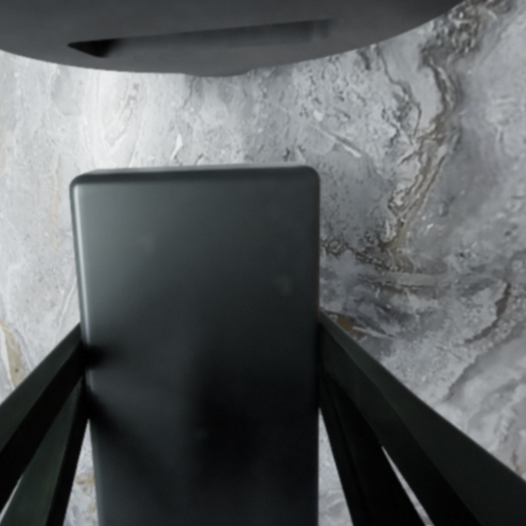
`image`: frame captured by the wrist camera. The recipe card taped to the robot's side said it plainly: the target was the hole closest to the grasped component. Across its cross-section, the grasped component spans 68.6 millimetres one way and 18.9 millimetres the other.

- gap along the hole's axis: 34.7 mm
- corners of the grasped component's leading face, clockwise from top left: (67, 176), (92, 168), (296, 160), (321, 166)
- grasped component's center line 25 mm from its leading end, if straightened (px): (196, 246)
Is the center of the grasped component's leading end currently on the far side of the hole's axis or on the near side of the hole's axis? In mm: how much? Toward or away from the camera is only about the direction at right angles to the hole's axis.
0.1 mm to the near side
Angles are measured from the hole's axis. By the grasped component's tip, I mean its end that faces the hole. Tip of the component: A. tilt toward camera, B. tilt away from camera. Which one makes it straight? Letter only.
A
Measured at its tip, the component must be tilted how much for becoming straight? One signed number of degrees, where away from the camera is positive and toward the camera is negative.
-4°
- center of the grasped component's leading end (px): (193, 167)
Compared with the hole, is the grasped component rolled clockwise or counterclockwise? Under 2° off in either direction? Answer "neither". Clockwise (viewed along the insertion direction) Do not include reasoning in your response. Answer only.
clockwise
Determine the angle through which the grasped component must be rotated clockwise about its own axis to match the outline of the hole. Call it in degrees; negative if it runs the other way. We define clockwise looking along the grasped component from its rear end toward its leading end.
-10
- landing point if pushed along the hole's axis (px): (189, 42)
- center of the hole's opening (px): (197, 42)
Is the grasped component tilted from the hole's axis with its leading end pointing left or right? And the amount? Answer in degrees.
0°
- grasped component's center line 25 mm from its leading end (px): (197, 249)
